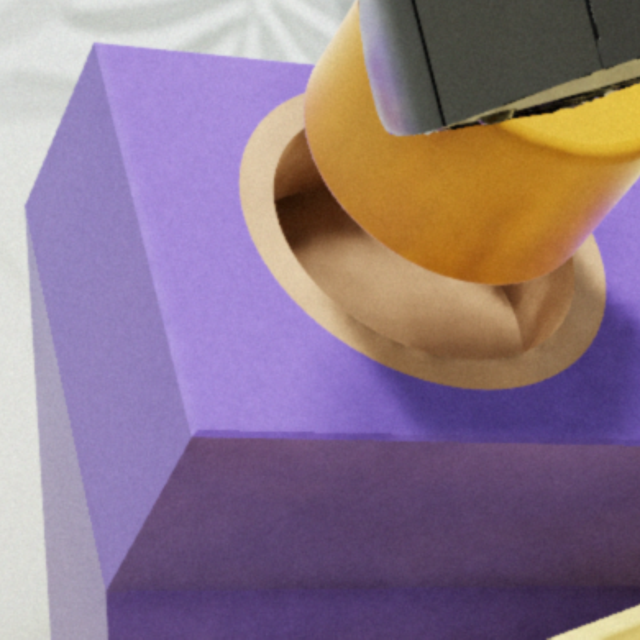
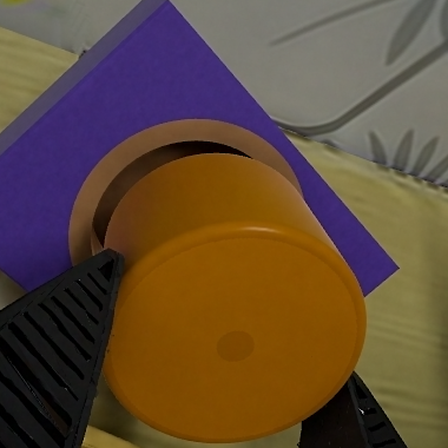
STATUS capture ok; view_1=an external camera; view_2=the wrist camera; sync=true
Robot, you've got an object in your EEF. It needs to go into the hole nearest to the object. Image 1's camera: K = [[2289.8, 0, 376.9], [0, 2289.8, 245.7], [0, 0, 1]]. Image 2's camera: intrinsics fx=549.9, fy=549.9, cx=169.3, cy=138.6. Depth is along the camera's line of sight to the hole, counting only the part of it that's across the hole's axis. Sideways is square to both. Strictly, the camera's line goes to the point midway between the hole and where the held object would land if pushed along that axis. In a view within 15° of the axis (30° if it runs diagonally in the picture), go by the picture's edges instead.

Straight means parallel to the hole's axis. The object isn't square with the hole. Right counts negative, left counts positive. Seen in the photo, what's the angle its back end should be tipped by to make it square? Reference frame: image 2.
-5°
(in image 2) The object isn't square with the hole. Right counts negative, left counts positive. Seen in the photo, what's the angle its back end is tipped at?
5°
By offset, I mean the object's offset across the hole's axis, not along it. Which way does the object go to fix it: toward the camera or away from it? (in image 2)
Away from the camera, 2.7 mm.
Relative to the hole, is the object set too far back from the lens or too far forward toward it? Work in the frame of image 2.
Too far forward toward the lens, 2.7 mm.
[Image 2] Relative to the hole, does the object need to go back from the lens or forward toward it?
Back from the lens, 2.7 mm.
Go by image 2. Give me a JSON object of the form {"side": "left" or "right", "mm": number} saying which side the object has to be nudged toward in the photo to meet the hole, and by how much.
{"side": "left", "mm": 3.3}
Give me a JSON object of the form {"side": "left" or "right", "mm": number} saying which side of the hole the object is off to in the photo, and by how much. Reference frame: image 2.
{"side": "right", "mm": 3.3}
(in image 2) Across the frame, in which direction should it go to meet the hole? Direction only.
left
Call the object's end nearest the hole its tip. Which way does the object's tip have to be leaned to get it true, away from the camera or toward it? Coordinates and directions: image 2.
Away
